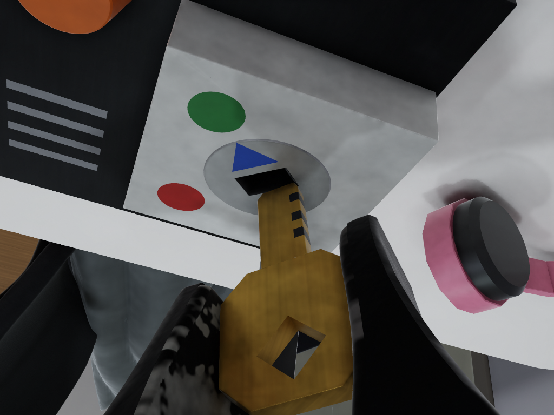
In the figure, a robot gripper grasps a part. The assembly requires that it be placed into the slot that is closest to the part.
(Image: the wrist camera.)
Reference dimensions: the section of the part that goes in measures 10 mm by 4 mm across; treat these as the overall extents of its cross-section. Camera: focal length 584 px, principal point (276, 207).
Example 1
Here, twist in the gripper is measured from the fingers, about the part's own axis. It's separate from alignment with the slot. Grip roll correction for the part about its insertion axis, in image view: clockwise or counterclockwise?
counterclockwise
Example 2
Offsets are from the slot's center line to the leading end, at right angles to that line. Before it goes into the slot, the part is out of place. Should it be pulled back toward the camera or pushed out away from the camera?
Pushed out
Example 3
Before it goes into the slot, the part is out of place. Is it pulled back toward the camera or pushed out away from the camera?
Pulled back
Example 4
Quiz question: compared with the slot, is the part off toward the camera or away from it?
Toward it
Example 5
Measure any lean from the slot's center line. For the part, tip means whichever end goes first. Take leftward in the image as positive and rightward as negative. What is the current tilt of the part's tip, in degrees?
9°
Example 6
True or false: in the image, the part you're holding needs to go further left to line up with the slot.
True
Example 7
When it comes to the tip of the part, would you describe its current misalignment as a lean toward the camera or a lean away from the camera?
Away
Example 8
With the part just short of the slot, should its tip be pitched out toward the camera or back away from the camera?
Out toward the camera
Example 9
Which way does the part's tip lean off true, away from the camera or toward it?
Away
